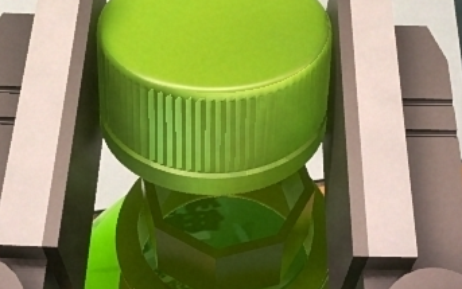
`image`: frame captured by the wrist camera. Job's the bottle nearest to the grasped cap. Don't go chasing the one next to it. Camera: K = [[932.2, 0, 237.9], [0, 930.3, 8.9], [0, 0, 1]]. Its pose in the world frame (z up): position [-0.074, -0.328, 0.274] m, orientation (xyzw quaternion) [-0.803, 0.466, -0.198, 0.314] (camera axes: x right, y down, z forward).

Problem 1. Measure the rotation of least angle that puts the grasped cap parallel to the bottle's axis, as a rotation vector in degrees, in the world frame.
[6, -11, 0]
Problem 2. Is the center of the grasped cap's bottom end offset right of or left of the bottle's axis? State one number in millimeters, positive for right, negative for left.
-2
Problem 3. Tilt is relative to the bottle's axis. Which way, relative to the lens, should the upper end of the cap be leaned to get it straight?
Toward the lens
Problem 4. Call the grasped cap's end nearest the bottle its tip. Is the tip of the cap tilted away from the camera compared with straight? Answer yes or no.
no
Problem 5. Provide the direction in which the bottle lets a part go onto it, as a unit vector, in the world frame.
[0.00, 0.00, -1.00]
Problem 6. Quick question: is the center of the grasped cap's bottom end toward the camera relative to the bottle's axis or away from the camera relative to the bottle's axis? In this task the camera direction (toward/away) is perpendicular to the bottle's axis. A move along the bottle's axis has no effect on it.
Away
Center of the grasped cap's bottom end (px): (213, 114)
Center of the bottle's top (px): (227, 179)
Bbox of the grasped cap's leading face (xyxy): [100, 48, 326, 195]
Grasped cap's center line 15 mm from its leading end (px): (214, 23)
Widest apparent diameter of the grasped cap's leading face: 226 px
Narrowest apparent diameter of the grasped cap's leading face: 148 px
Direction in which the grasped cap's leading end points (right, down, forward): [-0.02, 0.83, 0.56]
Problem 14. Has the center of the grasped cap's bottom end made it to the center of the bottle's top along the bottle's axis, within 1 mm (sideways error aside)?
No
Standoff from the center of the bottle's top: 12 mm
